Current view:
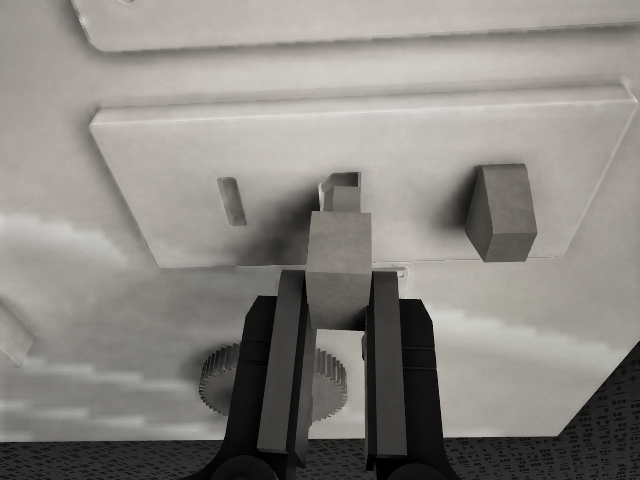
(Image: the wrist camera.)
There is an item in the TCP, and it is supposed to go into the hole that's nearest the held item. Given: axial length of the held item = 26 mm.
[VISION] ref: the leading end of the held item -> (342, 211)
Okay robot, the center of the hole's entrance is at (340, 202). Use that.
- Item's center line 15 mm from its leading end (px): (339, 261)
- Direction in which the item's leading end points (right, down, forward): [0.06, -0.76, 0.65]
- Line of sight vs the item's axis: 46 deg
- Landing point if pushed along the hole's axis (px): (341, 195)
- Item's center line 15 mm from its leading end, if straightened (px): (343, 260)
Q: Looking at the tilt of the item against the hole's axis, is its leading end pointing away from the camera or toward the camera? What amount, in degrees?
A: 2 deg toward
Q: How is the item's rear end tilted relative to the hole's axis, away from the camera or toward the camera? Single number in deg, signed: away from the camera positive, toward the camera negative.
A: 2
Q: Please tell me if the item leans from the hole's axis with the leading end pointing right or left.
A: Right
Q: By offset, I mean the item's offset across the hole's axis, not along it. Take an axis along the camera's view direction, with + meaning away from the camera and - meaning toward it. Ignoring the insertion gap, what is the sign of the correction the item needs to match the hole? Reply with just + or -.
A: +
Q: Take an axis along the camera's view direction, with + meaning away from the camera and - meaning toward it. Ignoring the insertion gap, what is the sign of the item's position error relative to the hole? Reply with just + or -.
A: -
